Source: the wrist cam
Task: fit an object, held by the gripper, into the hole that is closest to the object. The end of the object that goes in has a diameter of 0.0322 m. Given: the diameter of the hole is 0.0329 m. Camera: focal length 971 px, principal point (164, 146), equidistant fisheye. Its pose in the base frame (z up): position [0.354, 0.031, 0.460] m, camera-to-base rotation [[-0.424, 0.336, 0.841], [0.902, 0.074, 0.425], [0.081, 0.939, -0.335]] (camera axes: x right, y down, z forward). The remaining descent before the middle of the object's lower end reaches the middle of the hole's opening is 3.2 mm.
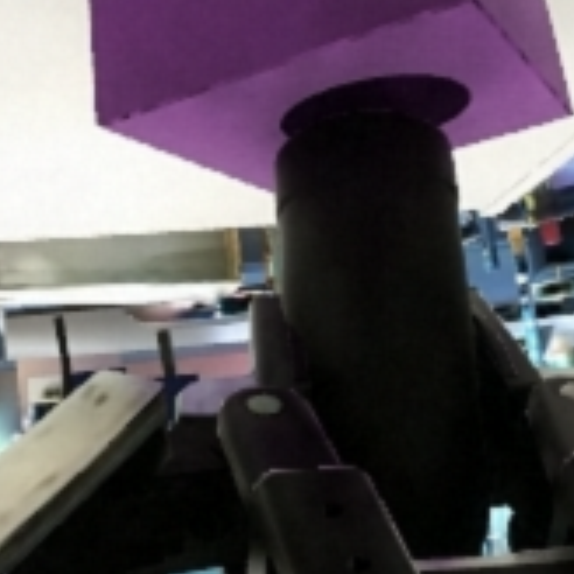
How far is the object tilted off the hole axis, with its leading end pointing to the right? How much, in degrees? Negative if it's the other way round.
2

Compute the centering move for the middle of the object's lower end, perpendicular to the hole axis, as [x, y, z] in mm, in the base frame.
[-10.1, -3.9, 0.0]

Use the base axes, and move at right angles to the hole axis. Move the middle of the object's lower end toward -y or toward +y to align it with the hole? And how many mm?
3.9 mm -y

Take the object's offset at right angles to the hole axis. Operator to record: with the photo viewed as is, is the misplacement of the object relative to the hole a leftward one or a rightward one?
Leftward

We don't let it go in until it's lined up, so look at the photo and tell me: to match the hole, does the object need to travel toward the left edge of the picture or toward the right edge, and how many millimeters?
Toward the right edge, 3.4 mm

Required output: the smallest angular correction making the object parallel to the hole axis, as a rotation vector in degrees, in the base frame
[-10, 8, 0]

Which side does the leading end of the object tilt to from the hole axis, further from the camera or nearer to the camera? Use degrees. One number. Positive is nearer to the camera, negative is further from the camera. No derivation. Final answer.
-13

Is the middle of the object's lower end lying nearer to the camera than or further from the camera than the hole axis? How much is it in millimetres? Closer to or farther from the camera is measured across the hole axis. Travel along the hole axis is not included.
10.2 mm further

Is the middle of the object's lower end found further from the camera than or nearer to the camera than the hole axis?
Further

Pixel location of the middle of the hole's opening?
(376, 113)

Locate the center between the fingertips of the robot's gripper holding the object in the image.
(361, 338)

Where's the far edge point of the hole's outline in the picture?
(380, 144)

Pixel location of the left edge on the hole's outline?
(280, 129)

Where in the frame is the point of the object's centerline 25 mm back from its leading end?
(374, 282)

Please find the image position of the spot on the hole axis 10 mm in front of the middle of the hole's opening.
(385, 169)

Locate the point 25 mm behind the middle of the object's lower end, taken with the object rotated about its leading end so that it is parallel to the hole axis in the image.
(382, 290)

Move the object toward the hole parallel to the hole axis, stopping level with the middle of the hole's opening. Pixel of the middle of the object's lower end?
(359, 136)
